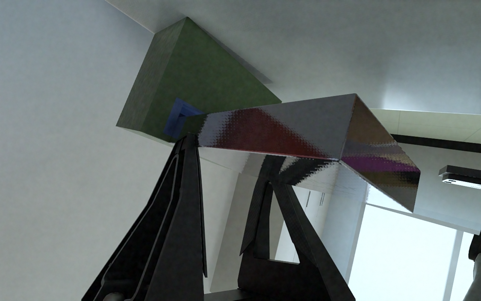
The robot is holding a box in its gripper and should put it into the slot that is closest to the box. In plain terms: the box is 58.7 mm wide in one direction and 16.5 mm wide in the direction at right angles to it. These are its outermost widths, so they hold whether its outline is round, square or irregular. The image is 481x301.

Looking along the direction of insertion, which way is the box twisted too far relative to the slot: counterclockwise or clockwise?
clockwise
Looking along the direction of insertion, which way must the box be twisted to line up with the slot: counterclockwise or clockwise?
counterclockwise
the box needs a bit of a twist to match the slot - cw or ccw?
ccw
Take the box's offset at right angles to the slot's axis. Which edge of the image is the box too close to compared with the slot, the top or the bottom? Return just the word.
bottom
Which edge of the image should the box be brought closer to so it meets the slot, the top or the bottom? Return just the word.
top
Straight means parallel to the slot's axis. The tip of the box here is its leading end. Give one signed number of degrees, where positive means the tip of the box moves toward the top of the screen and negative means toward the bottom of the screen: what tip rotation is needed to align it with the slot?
4
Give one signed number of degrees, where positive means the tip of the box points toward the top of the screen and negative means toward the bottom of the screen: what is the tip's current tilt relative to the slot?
-4
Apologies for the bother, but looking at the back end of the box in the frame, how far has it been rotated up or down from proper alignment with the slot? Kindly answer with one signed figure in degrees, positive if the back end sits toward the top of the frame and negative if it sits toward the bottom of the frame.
+4°
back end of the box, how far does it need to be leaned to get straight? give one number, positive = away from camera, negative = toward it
+7°
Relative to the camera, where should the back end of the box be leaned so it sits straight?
Away from the camera
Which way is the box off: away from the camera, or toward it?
toward
